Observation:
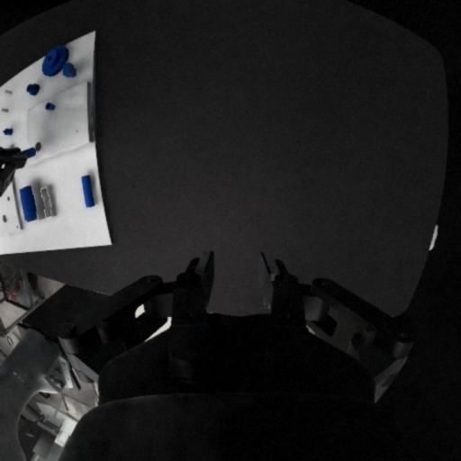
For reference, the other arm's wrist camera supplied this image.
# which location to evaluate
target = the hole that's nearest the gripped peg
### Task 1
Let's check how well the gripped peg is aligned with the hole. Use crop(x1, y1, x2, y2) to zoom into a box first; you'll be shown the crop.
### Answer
crop(0, 90, 100, 190)
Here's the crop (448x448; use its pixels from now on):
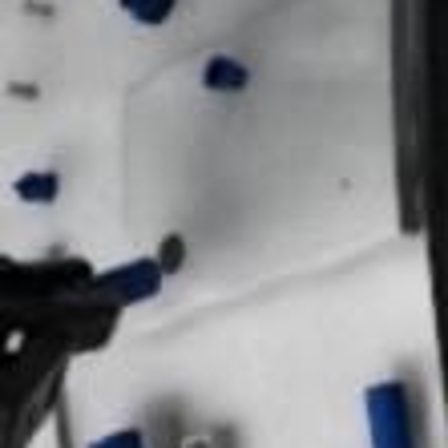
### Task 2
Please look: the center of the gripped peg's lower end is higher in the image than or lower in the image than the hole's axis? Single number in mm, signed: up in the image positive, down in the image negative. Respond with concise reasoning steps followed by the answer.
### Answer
Leading end at [150, 276], hole at [170, 254]
Gap along the axis ≈ 9.2 mm
Pushed straight in, it lands at [165, 276]
Its miss has a component of 22.0 px down in the image
Scale that way ≈ 2.55 px/mm
Offset = 22.0 / 2.55 = 8.6 mm
Answer: -8.6
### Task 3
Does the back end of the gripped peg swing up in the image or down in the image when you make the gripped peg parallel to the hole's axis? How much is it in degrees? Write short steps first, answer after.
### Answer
Leading end at [150, 276]
10 mm back along its center line: [131, 283]
If it were straight, that would be at [132, 276]
The difference has a component of 7.0 px down in the image
At about 2.64 px/mm, that's 7.0 / 2.64 = 2.7 mm
Its back end leans asin(2.7 / 10) = 16° that way, so its leading end points up in the image
Answer: 16° up
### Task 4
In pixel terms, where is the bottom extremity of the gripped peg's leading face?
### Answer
[152, 296]
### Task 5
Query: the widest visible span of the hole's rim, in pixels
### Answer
43
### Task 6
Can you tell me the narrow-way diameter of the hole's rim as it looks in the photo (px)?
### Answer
25
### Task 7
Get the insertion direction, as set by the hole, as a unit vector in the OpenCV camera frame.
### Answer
[0.01, -0.26, 0.96]
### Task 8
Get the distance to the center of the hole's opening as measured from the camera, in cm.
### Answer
46.2 cm
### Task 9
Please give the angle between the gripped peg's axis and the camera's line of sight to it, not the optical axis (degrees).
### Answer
53
